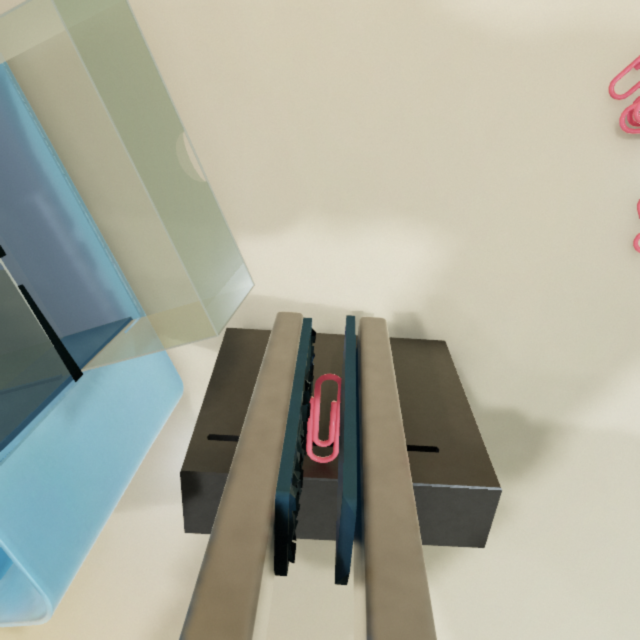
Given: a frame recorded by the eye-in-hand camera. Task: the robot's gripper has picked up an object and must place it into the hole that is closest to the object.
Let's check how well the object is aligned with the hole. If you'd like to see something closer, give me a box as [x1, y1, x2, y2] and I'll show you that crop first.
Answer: [210, 350, 390, 530]
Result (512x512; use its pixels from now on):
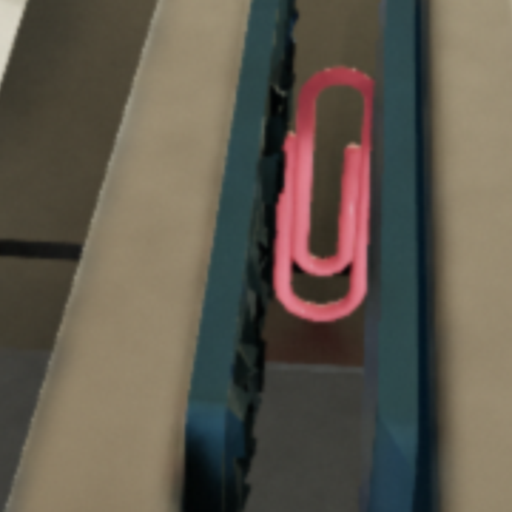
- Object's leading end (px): (318, 318)
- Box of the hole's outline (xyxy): [274, 254, 373, 276]
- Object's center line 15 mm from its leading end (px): (325, 198)
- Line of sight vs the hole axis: 49 deg
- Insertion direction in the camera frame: [-0.06, 0.88, 0.48]
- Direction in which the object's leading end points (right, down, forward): [-0.04, 0.84, 0.54]
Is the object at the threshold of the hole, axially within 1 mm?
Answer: Yes
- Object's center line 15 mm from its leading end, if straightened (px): (329, 190)
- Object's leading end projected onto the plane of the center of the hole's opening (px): (317, 324)
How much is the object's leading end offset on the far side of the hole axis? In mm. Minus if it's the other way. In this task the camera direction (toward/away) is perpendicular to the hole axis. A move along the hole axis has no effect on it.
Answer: -8
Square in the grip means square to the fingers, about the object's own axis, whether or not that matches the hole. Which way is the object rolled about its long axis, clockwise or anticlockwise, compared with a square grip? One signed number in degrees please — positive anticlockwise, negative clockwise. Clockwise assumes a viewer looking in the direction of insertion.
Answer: 2
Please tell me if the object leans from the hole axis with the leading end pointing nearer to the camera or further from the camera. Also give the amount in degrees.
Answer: 4 deg further
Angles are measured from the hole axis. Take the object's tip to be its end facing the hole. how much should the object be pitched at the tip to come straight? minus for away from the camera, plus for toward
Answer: +4°
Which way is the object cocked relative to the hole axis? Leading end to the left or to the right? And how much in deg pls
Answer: 1 deg right
